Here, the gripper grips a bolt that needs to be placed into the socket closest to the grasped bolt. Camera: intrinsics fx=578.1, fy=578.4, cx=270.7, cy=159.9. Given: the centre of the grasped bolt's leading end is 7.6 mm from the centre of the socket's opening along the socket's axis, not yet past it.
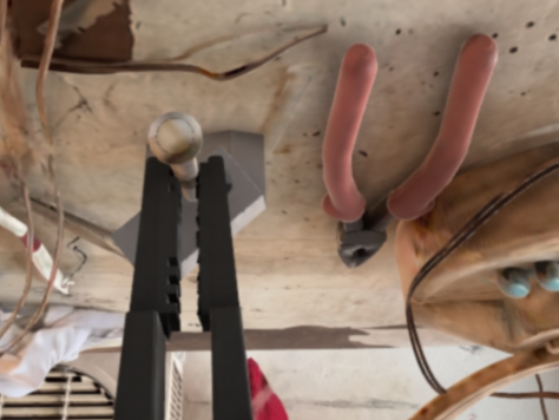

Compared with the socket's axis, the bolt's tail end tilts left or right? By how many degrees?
6.4° right

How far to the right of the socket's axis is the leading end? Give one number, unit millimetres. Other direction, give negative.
-6.7

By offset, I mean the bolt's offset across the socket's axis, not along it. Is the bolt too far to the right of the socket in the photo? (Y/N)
N

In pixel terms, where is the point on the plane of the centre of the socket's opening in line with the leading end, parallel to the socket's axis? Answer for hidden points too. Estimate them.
[196, 196]

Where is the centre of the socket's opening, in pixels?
[216, 182]

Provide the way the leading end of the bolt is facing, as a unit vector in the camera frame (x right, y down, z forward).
[-0.10, 0.16, 0.98]

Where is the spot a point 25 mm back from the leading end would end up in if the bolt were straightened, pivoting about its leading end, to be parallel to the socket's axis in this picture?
[180, 181]

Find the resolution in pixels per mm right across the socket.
3.0

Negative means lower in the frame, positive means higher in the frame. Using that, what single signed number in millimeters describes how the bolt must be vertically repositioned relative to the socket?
+4.7 mm

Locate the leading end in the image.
[193, 193]

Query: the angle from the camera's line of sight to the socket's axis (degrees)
10.7

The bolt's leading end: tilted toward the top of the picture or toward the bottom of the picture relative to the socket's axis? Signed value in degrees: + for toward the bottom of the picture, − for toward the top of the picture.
-1.4

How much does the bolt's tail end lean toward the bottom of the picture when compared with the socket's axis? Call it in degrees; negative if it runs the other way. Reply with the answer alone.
1.4
